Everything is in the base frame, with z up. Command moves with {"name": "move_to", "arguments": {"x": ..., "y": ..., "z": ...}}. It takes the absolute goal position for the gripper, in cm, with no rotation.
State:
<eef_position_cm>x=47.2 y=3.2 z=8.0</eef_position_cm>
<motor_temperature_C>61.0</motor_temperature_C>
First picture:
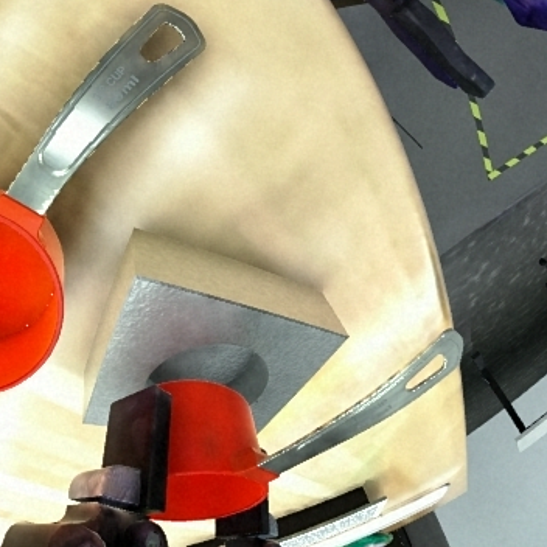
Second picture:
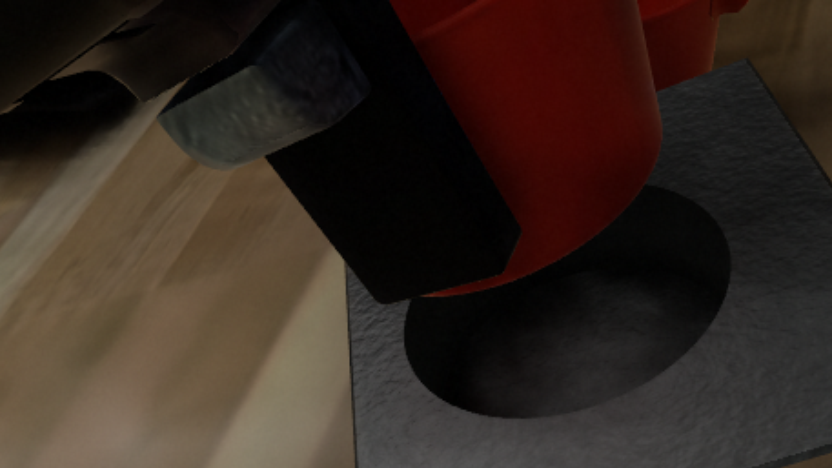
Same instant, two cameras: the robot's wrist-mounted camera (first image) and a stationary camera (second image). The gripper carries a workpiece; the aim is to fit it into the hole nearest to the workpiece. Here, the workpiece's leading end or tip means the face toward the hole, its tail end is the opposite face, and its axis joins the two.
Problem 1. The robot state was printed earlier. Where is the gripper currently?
x=47.2 y=3.2 z=8.0
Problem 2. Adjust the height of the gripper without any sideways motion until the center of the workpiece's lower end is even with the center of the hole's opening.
{"name": "move_to", "arguments": {"x": 47.2, "y": 3.2, "z": 6.8}}
